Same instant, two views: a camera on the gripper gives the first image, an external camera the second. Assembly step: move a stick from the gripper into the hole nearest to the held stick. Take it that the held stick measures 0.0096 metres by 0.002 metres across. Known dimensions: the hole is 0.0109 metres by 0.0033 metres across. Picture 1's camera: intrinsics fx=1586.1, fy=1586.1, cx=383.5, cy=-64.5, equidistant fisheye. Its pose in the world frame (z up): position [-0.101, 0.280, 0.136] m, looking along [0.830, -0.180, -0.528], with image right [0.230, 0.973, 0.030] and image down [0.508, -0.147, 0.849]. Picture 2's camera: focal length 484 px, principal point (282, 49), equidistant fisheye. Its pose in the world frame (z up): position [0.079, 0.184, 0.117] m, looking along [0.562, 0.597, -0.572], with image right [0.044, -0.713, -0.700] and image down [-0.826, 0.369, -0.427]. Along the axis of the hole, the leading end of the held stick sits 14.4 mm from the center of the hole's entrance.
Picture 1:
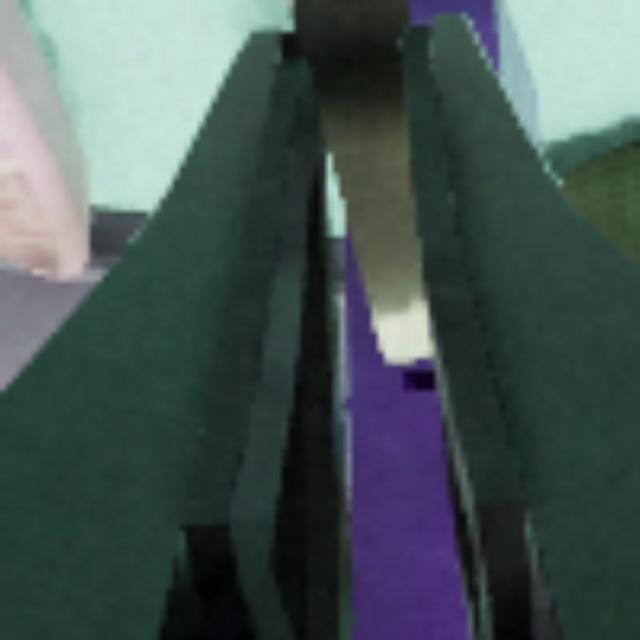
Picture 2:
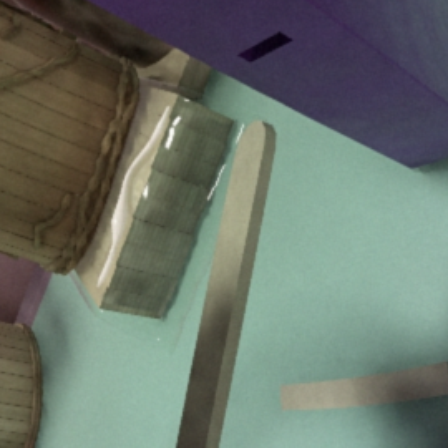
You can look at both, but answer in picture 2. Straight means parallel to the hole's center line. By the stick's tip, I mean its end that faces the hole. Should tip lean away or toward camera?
away
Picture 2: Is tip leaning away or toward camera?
toward
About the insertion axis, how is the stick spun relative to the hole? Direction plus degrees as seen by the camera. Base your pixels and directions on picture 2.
CCW 13°
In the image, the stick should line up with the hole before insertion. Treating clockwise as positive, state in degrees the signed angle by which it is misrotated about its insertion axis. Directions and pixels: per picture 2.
-13°
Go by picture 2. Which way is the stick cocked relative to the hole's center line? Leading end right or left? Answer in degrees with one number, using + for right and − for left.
7
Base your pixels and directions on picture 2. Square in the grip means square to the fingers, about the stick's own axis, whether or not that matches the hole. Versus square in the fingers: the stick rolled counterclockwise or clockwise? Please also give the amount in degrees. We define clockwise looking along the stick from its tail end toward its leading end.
Counterclockwise, 10 degrees
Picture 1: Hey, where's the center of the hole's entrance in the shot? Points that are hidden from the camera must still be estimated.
(438, 378)
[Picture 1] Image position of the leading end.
(417, 351)
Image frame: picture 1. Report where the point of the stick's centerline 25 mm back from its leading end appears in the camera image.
(406, 299)
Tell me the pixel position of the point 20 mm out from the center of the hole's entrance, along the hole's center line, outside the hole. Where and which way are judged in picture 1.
(410, 341)
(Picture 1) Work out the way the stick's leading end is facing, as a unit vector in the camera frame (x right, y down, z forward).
[0.07, 0.51, 0.86]
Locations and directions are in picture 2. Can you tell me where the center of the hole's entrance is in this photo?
(264, 47)
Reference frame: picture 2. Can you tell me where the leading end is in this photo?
(260, 122)
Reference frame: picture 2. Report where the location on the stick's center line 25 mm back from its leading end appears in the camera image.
(229, 278)
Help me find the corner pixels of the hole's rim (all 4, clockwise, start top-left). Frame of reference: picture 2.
(237, 55), (279, 31), (293, 40), (250, 62)
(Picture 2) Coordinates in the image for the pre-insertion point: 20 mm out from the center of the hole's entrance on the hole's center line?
(256, 154)
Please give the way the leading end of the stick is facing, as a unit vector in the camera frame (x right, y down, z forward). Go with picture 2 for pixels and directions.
[0.17, -0.87, 0.47]
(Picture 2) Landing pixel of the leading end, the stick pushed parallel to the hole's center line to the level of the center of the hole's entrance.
(265, 47)
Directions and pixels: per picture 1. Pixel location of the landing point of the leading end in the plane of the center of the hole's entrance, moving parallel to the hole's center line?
(437, 377)
